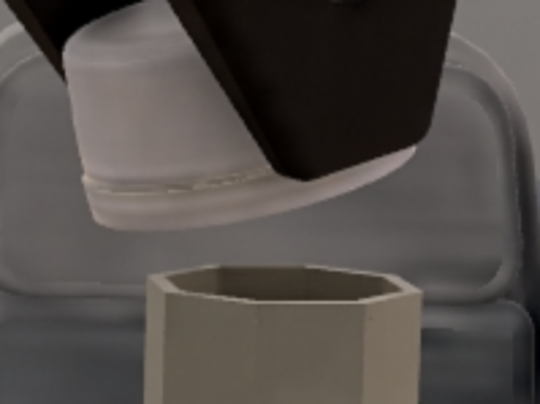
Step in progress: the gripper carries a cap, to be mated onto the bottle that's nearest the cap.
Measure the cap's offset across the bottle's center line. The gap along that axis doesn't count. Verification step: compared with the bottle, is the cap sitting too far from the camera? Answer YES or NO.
YES
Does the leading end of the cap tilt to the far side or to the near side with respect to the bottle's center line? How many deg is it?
far side, 6.6°
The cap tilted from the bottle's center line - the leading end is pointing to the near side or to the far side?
far side
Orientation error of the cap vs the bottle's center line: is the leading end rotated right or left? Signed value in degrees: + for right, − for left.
14.0
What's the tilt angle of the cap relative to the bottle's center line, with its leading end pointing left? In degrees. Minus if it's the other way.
-14.0
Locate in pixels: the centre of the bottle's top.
(283, 283)
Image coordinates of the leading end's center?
(254, 178)
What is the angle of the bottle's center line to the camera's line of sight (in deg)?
81.5°
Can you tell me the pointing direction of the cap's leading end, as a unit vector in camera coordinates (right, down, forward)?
[0.19, 0.94, 0.28]
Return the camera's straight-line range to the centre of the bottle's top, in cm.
28.6 cm
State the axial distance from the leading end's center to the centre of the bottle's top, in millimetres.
7.2 mm
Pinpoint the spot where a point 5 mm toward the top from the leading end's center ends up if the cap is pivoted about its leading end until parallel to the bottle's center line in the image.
(256, 123)
